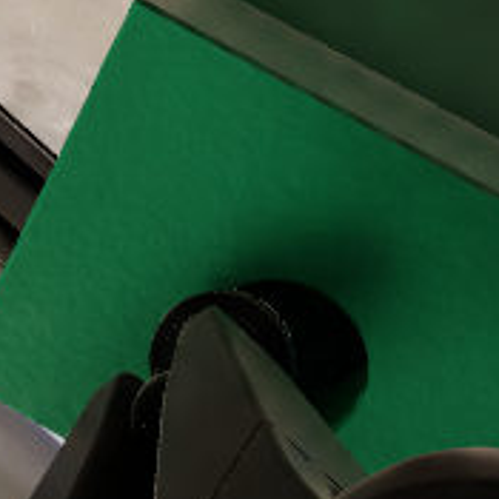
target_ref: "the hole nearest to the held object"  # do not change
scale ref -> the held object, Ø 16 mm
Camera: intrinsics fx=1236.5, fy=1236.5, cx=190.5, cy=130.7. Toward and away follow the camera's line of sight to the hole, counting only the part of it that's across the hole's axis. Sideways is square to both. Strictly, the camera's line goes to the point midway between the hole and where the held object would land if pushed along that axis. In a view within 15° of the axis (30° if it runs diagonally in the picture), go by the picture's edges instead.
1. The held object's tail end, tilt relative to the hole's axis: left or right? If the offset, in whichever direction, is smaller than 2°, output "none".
left
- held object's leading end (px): (230, 353)
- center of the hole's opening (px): (278, 364)
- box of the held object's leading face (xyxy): [165, 286, 298, 419]
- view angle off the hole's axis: 25°
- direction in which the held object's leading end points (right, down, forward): [0.28, -0.11, 0.95]
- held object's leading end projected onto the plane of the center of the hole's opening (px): (234, 346)
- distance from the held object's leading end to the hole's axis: 5.3 mm
